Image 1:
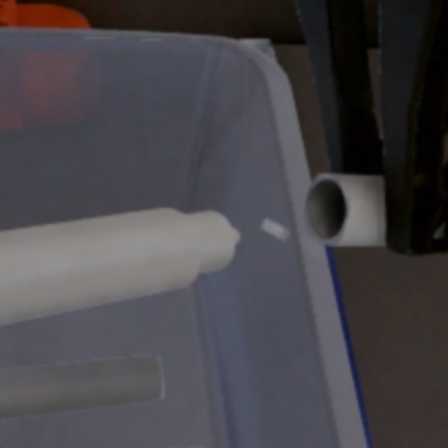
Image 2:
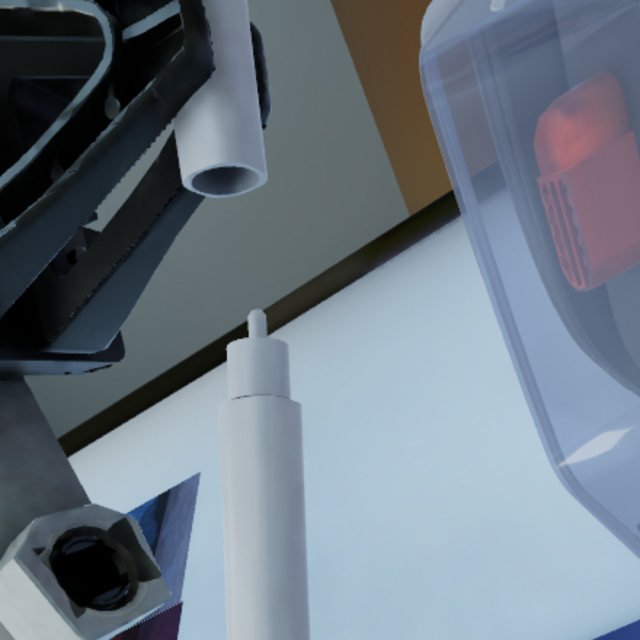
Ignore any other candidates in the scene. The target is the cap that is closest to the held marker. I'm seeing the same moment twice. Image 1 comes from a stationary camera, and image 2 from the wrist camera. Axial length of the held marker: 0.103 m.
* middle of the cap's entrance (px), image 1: x=326, y=209
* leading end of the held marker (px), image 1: x=237, y=236
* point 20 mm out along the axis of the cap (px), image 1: x=238, y=207
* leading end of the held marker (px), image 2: x=256, y=309
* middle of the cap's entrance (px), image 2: x=225, y=181
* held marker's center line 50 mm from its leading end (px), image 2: x=268, y=611
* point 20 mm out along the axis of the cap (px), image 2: x=243, y=312
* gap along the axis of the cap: 20.5 mm
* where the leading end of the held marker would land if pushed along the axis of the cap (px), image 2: x=238, y=168
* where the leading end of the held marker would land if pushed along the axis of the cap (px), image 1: x=328, y=236
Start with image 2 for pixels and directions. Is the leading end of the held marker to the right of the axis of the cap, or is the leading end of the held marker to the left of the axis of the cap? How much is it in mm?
right, 2.4 mm
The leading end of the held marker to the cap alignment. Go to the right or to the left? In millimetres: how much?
left, 2.4 mm
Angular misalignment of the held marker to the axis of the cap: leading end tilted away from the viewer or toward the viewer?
away
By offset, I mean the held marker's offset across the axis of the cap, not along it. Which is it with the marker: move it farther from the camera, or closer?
Move it farther from the camera, 4.5 mm.
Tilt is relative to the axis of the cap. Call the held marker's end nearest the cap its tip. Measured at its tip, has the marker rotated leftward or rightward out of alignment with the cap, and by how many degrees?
Rightward, 5°
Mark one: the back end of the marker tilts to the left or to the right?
left
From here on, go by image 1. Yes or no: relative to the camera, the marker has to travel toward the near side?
No
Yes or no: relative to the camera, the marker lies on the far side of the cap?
No
